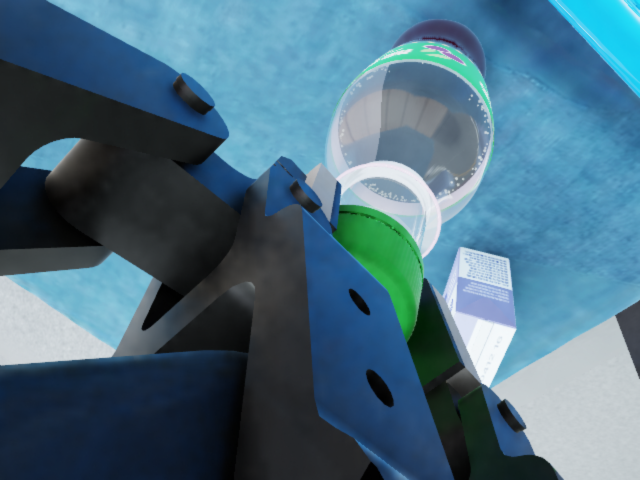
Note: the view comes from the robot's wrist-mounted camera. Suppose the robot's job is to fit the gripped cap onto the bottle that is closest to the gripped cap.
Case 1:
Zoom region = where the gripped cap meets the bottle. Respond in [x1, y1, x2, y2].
[210, 140, 470, 400]
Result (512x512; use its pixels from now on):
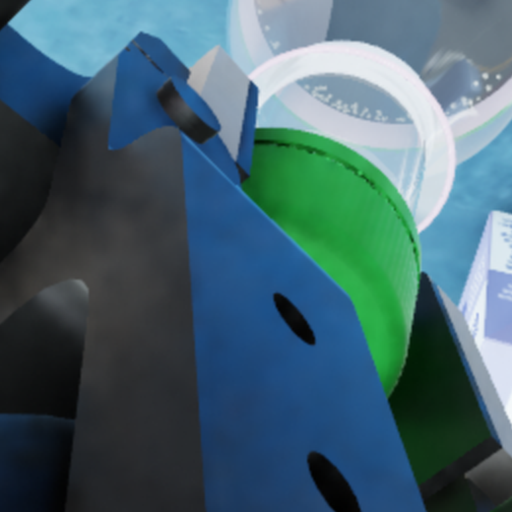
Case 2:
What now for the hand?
Tilt the gripped cap's back end 2 deg to the far side, pivoting on its leading end. Shift the gripped cap 1.6 mm right and 2.8 mm to the far side. Then slide it straight on.
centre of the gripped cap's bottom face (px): (282, 250)
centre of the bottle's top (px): (309, 219)
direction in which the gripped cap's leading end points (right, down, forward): [0.25, -0.47, 0.85]
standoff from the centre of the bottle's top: 12.3 mm
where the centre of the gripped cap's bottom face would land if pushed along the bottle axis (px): (304, 196)
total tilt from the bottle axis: 2 deg
